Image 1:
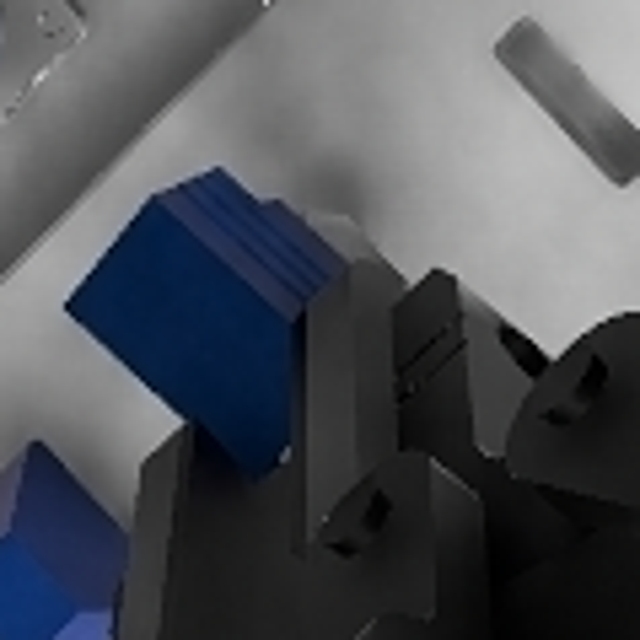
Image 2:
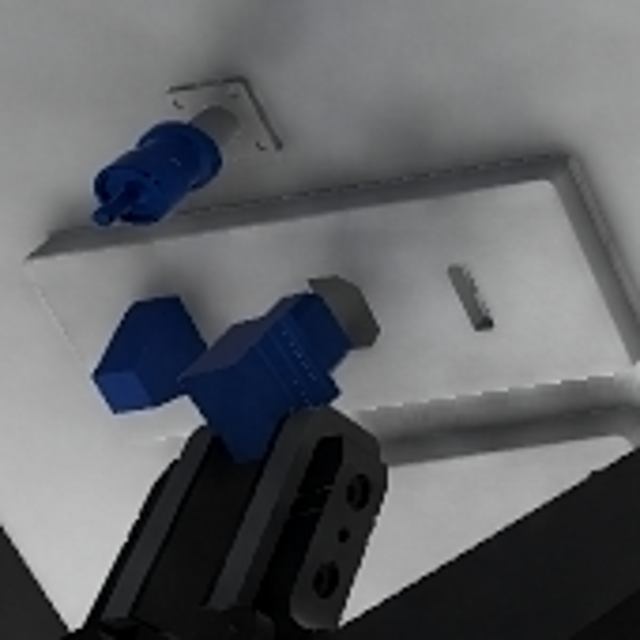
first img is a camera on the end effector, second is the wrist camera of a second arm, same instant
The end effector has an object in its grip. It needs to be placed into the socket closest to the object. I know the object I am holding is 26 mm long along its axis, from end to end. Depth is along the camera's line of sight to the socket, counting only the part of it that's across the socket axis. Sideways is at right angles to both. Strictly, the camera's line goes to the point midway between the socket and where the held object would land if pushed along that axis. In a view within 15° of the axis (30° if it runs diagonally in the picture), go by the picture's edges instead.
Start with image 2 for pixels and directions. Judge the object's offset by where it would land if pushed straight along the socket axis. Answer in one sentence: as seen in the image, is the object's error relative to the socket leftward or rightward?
Its error is leftward.
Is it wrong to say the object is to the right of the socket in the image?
Yes
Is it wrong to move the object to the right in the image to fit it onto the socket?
No
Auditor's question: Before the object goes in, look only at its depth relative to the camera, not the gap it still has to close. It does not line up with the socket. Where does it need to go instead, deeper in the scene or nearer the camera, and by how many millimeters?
Deeper in the scene, 3 mm
